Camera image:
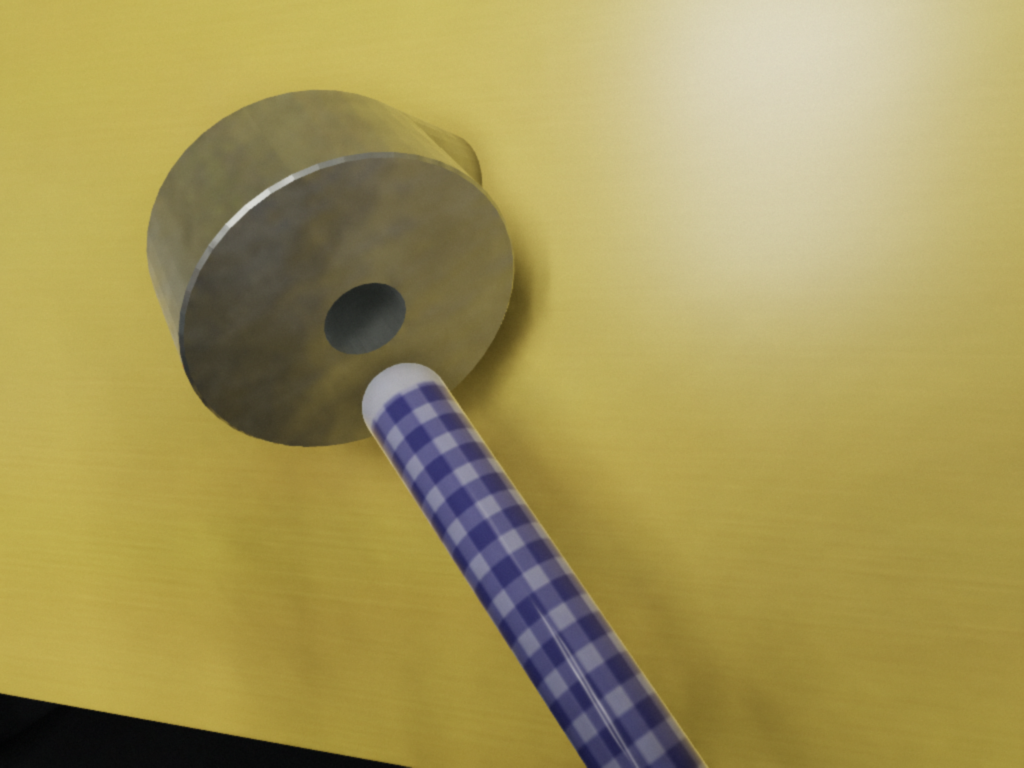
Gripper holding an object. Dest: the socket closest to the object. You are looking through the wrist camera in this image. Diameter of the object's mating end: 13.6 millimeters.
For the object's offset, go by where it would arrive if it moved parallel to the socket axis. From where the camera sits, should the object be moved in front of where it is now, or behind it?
in front
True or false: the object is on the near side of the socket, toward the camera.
False
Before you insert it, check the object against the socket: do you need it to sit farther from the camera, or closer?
Closer
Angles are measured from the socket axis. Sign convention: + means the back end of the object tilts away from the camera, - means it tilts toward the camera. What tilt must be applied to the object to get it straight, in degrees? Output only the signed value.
-9
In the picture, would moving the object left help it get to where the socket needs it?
No
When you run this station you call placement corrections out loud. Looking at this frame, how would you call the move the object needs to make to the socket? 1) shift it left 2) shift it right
2
